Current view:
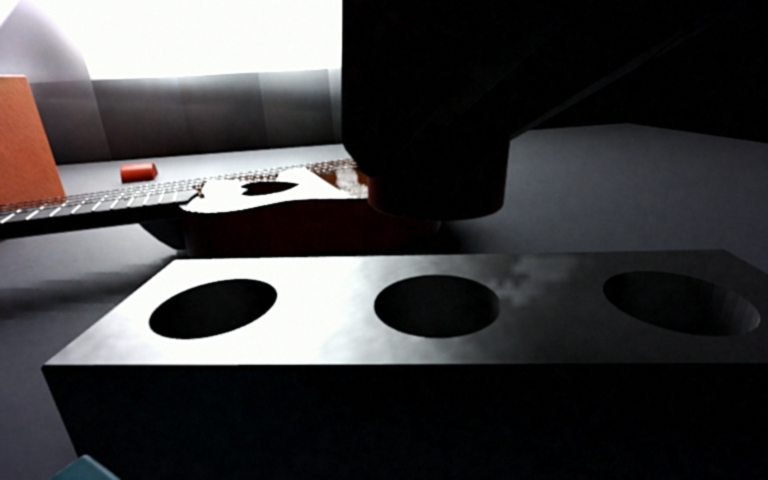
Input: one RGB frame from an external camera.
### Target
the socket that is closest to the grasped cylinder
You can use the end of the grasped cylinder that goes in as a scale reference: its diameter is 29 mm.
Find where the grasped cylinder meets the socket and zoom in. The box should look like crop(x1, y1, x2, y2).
crop(280, 40, 570, 330)
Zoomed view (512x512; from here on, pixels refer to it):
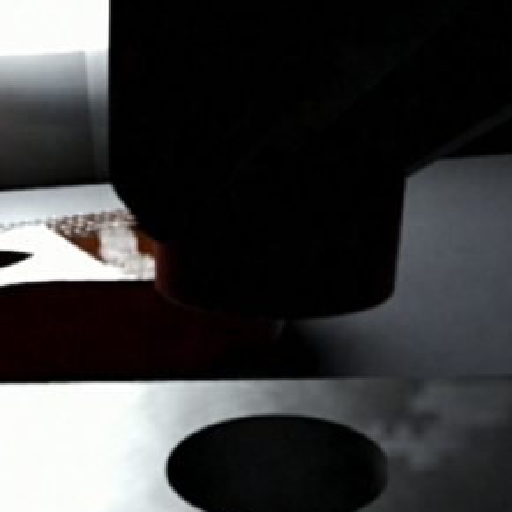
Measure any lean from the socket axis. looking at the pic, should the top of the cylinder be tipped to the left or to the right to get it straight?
left
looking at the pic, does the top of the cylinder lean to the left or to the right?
right
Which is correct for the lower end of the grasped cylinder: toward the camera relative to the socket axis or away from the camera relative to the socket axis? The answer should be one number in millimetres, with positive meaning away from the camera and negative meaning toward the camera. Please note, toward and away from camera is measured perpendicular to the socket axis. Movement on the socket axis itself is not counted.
0.6
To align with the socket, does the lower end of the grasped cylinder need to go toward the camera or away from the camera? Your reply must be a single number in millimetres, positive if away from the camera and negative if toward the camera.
-0.6
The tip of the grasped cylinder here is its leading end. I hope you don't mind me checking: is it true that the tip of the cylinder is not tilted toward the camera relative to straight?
No
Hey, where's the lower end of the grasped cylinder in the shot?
[272, 289]
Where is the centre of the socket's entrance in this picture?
[276, 462]
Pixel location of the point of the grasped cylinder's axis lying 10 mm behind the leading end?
[276, 207]
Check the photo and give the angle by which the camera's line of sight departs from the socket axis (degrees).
60
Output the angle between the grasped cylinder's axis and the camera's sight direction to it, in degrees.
76
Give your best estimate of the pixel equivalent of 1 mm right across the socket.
7.5
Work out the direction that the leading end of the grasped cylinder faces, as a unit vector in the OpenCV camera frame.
[0.00, 0.95, 0.33]
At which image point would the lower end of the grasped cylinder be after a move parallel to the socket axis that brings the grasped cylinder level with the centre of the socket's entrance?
[273, 460]
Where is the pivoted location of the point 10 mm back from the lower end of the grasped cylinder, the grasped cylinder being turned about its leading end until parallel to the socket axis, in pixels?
[272, 207]
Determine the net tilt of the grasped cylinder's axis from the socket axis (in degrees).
4
